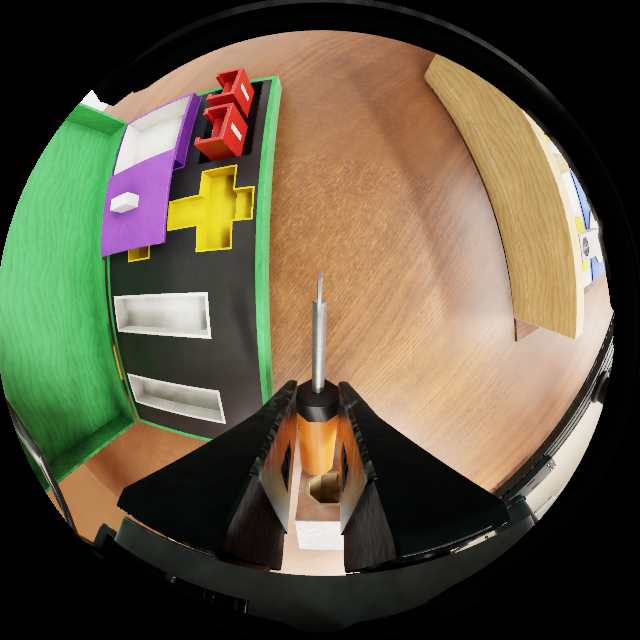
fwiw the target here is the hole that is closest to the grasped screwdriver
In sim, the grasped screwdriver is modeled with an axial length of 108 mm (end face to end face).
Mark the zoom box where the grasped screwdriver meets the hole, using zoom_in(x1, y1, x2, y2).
zoom_in(220, 370, 420, 570)
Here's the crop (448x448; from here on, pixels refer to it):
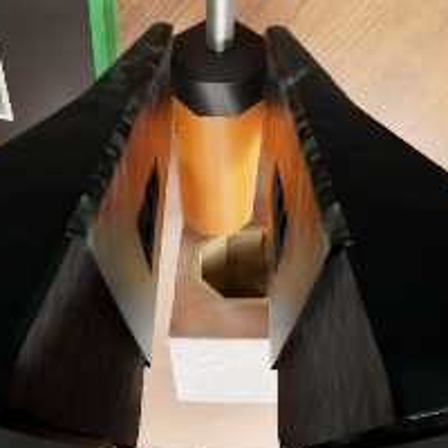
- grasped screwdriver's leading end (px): [216, 208]
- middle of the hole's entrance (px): [244, 263]
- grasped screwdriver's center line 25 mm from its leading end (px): [217, 156]
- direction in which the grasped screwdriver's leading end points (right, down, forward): [-0.02, 0.92, 0.39]
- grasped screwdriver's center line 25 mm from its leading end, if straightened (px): [217, 142]
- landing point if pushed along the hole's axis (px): [216, 214]
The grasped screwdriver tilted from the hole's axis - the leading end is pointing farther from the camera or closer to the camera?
farther
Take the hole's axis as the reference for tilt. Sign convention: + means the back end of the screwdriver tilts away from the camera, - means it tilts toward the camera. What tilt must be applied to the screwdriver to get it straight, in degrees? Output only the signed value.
+10.7
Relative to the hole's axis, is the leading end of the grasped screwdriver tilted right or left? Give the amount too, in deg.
0.6° left
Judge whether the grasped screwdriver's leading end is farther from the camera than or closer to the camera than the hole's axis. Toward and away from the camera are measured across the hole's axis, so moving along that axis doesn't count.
farther
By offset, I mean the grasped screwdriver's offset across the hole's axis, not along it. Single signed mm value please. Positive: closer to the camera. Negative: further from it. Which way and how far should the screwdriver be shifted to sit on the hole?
17
